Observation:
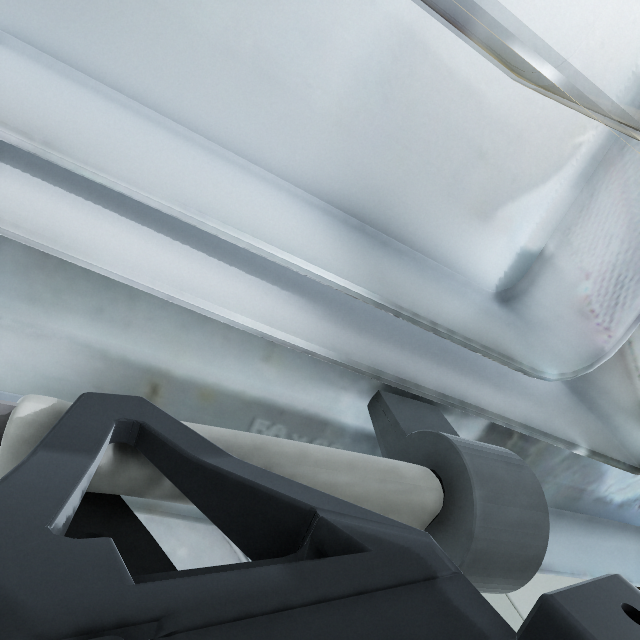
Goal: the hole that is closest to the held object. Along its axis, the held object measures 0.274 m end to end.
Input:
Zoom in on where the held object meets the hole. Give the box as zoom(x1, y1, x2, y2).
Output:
zoom(330, 440, 530, 640)
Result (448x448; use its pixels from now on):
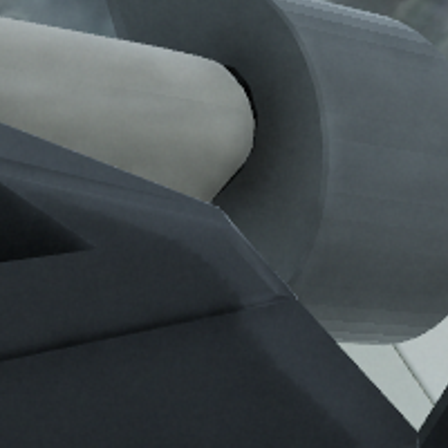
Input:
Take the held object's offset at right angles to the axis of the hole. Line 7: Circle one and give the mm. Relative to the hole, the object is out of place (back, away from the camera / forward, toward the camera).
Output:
Forward, toward the camera, 7 mm
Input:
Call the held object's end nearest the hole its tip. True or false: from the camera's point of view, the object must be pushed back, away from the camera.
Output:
True
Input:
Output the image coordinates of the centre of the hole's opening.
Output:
(197, 143)
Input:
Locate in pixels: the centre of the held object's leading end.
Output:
(220, 147)
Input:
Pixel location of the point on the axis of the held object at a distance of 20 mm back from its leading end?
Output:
(106, 129)
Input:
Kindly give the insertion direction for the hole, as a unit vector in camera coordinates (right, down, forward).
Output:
[0.86, 0.29, 0.42]
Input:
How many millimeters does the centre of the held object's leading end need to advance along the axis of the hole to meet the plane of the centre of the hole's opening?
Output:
2 mm
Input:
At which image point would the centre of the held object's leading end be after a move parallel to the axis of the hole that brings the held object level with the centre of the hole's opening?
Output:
(231, 149)
